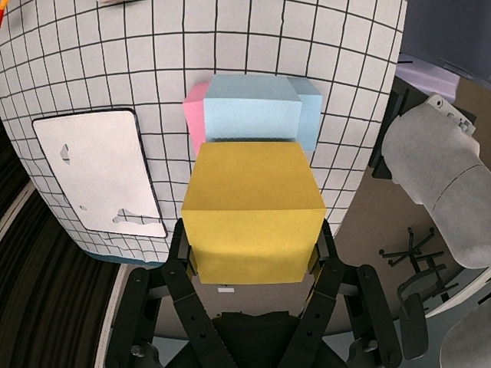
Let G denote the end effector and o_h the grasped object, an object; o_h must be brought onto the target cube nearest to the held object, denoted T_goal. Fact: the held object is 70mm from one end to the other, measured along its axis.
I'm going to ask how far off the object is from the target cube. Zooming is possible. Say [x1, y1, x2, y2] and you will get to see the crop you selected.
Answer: [100, 40, 390, 330]
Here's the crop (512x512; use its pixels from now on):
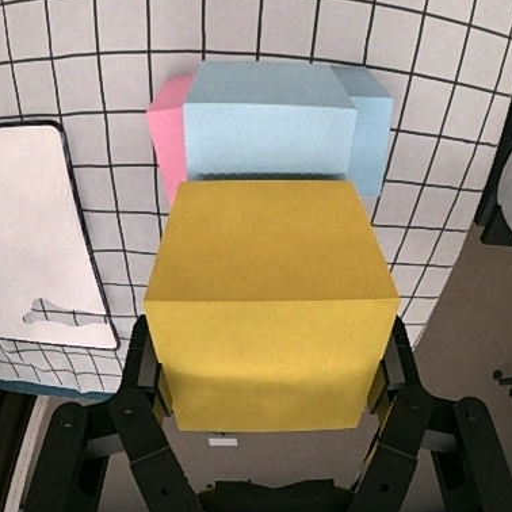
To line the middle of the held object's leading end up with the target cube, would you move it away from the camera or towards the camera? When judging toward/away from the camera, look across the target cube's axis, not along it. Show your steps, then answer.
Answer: Leading end at (265, 250), target cube at (267, 181)
Gap along the axis ≈ 14.0 mm
Pushed straight on, it lands at (264, 230)
Its miss has a component of 49.4 px away from the camera
Scale that way ≈ 1.81 px/mm
Offset = 49.4 / 1.81 = 27.3 mm
=> towards
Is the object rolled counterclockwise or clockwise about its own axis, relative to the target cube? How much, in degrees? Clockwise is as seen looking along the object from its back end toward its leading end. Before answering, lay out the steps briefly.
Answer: Across its leading end, its midline runs from (187, 250) to (342, 249)
Matched to the target cube, that would run from (187, 248) to (342, 252)
So it's rolled about 2° counterclockwise
=> counterclockwise, 2°
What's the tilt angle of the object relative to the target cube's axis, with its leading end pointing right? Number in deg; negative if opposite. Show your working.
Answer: Leading end at (265, 250)
50 mm back along its center line: (268, 334)
If it were straight, that would be at (269, 340)
The difference has a component of 0.2 px left
At about 2.8 px/mm, that's 0.2 / 2.8 = 0.1 mm
Its back end leans asin(0.1 / 50) = 0° that way
=> 0
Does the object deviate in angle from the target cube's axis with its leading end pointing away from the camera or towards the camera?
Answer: away
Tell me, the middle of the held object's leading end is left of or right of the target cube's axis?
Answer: left
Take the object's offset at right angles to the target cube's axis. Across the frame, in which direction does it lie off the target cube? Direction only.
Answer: left
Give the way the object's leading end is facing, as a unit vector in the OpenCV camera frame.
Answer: [-0.01, -0.60, 0.80]
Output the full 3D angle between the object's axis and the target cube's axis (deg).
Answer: 4°
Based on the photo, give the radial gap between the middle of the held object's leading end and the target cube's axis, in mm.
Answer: 27.3 mm
